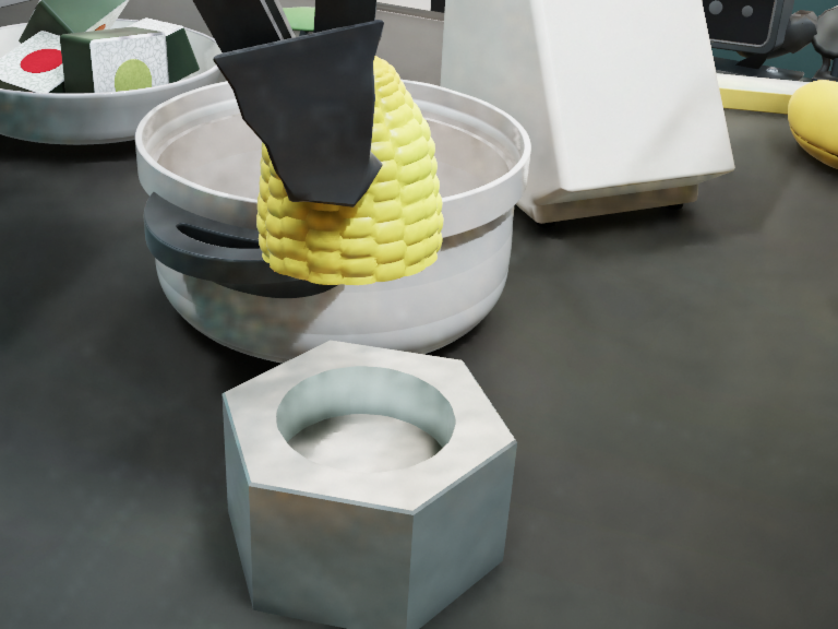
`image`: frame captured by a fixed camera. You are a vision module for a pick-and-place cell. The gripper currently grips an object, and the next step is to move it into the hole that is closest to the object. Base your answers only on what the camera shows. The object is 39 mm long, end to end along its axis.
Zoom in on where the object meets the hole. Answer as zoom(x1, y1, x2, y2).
zoom(170, 200, 560, 590)
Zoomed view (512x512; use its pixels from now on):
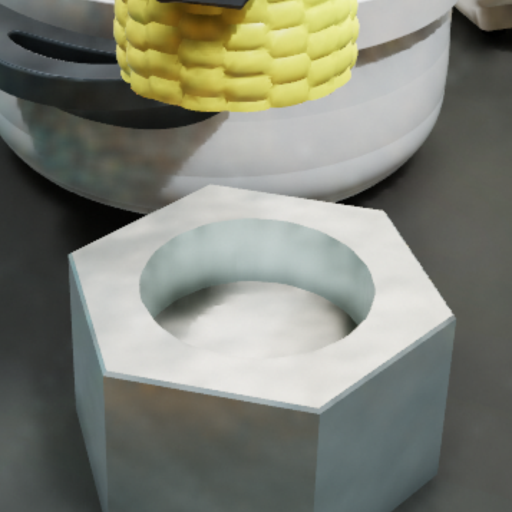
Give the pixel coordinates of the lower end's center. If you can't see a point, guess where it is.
(239, 66)
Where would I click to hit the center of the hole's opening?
(258, 283)
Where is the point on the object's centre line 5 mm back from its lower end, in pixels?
(238, 35)
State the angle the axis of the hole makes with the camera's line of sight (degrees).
54.8
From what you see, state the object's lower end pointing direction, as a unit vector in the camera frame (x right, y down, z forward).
[0.00, 0.91, 0.42]
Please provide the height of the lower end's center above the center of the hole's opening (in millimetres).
36
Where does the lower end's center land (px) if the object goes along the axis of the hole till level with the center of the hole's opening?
(235, 261)
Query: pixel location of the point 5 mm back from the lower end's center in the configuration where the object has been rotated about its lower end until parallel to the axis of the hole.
(240, 36)
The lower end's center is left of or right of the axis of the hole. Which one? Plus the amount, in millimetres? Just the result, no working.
4 mm left
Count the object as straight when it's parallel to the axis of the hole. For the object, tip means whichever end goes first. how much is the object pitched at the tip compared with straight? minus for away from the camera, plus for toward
+4.7°
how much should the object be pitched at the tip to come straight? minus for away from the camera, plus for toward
-4.7°
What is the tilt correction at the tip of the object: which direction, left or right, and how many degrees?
Left, 2.7°
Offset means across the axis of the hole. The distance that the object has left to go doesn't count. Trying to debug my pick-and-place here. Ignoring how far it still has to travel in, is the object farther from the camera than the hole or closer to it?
Farther
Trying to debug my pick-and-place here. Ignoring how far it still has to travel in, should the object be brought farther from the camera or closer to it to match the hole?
Closer
